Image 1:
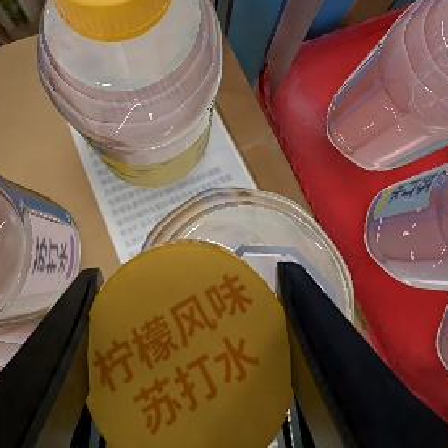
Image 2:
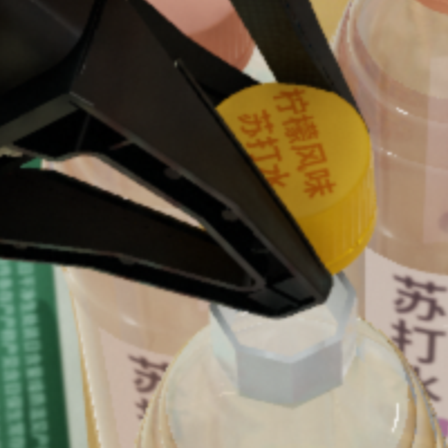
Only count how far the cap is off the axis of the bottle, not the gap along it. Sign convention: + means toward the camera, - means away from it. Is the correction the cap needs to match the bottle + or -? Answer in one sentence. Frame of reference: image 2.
The correction is +.
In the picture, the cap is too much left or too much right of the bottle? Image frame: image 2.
Too much right
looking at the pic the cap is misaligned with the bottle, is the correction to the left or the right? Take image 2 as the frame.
to the left
